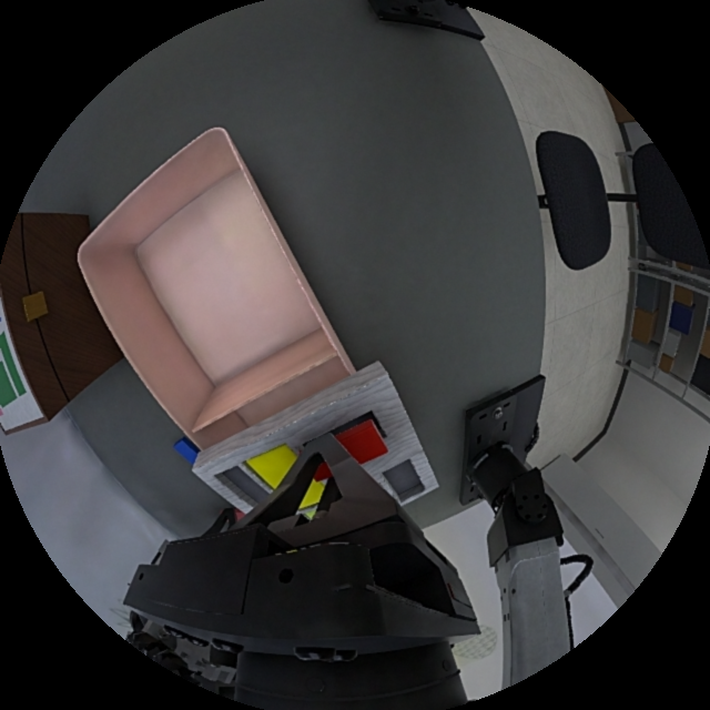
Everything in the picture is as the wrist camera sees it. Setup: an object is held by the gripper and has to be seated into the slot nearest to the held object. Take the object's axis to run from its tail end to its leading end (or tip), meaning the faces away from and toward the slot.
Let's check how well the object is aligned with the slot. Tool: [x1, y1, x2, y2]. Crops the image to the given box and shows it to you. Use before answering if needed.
[250, 340, 430, 520]
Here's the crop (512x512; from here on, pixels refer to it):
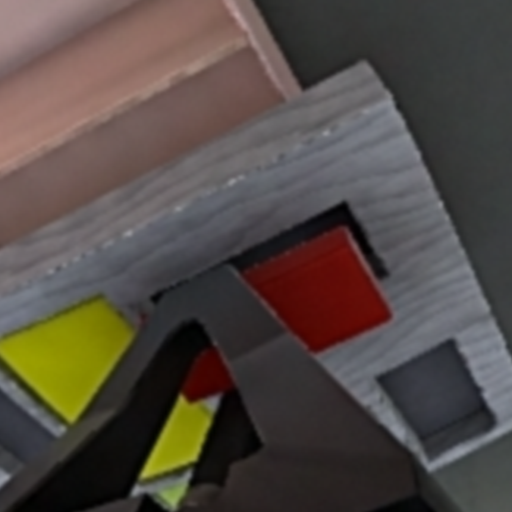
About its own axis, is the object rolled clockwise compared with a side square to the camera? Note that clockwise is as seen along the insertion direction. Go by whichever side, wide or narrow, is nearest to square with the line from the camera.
no
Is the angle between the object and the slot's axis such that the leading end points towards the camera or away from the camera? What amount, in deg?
8 degrees away
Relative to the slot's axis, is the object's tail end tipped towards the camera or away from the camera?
towards
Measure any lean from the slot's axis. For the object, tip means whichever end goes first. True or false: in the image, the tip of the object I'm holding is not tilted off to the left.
True
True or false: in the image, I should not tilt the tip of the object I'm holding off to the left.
False
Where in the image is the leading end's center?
[262, 309]
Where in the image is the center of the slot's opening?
[263, 292]
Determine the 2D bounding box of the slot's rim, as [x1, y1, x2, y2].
[131, 199, 389, 369]
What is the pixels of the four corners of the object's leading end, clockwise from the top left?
[138, 315], [344, 222], [387, 297], [191, 381]
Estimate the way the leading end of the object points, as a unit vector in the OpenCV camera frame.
[-0.07, -0.26, 0.96]
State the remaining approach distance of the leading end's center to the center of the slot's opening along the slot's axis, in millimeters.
5.2 mm
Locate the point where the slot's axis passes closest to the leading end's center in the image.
[267, 310]
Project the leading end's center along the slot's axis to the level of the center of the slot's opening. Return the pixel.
[258, 291]
